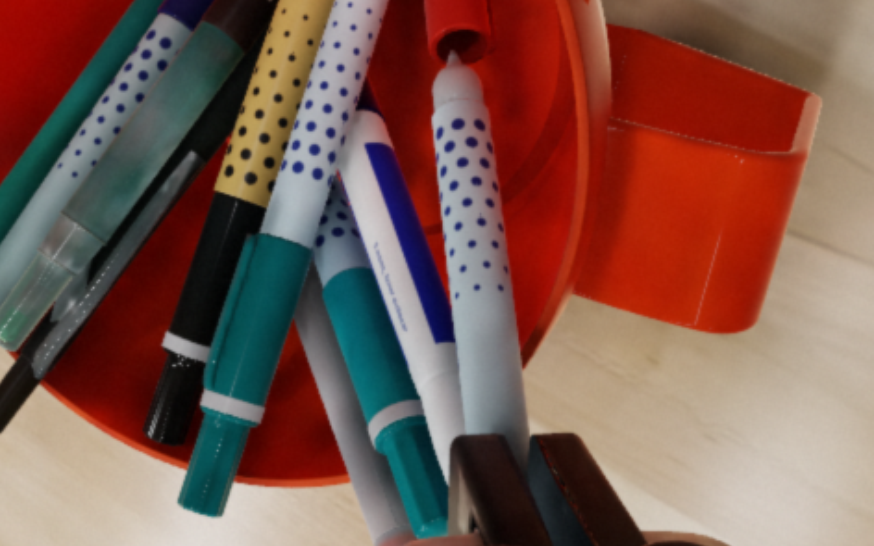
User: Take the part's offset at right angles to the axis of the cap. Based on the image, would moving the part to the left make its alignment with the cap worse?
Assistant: Yes

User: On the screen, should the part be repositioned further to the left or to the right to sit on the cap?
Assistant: It should be repositioned further to the right.

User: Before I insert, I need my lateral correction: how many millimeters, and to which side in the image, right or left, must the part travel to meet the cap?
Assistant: 1.7 mm, right
